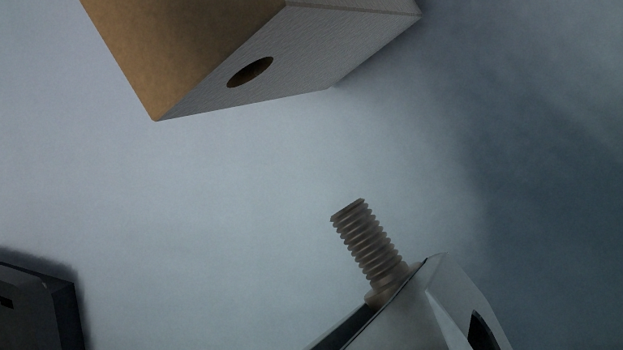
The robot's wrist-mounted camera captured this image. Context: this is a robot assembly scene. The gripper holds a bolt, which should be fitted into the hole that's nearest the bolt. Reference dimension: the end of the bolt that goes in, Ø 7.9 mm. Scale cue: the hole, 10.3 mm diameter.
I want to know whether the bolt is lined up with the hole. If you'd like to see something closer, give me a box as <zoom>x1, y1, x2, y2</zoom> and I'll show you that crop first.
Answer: <zoom>150, 0, 480, 330</zoom>
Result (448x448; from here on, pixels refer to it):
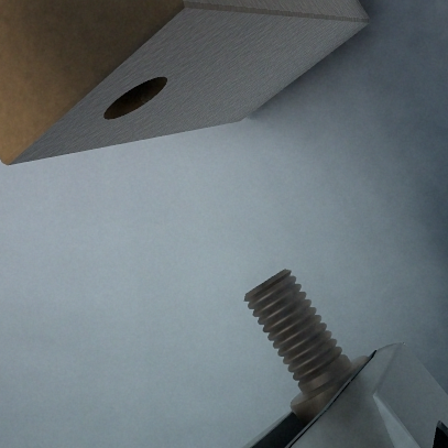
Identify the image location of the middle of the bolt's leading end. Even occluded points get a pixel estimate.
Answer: (264,281)
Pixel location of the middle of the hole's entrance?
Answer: (135,98)
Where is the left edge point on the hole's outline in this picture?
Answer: (104,118)
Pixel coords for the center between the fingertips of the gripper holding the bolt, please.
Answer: (367,405)
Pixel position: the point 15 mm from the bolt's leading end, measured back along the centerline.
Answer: (323,373)
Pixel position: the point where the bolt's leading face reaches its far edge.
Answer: (265,282)
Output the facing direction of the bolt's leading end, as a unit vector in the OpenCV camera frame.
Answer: [-0.54, -0.84, 0.09]
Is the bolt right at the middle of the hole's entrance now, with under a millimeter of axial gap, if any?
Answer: No
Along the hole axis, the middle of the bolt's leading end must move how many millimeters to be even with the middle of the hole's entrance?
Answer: 31.2 mm
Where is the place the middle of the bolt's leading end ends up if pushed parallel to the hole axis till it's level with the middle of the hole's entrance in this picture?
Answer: (148,95)
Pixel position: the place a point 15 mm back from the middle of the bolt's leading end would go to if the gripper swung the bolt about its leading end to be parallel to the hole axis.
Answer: (322,373)
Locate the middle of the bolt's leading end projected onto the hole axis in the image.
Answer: (254,288)
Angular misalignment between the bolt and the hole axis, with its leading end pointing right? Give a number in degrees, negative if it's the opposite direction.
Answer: -0.7
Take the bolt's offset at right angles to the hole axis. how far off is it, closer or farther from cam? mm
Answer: farther, 2.5 mm
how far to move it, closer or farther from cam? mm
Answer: closer, 2.5 mm
